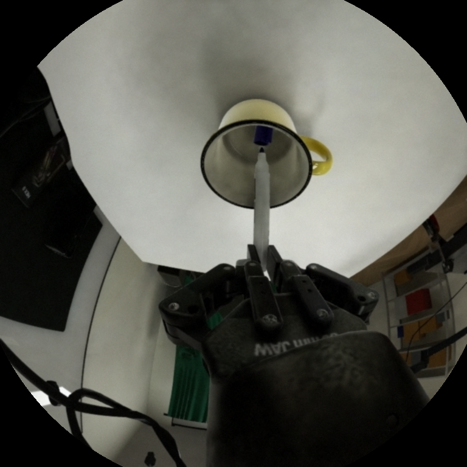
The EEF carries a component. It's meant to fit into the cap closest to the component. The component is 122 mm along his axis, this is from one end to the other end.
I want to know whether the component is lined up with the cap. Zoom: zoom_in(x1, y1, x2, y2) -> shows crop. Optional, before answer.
zoom_in(200, 110, 300, 210)
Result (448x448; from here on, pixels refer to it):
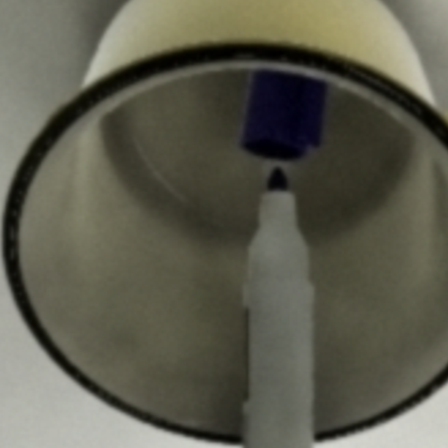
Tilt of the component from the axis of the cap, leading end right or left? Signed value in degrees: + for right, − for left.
-8
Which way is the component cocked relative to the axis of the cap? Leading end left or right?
left
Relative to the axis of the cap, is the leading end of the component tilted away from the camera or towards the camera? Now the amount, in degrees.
7° away
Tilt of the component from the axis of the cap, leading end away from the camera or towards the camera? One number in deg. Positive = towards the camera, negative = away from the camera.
-7
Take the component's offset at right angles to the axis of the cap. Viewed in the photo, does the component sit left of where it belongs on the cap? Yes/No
No
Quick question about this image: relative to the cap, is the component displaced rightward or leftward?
It's displaced rightward.
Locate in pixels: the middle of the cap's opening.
(273, 149)
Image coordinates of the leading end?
(277, 166)
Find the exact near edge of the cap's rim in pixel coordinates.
(274, 140)
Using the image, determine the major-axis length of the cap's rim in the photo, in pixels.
59
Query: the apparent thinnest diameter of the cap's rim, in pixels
19
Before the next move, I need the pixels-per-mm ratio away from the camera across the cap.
1.4
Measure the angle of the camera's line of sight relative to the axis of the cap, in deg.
71
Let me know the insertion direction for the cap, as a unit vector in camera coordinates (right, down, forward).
[0.15, -0.97, -0.19]
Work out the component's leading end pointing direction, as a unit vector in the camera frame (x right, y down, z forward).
[0.02, -1.00, -0.06]
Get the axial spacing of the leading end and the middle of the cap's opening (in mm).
5
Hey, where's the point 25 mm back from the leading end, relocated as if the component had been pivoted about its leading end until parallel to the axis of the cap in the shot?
(261, 272)
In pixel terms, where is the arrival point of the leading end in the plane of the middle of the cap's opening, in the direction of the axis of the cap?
(280, 147)
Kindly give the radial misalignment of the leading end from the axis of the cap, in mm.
3
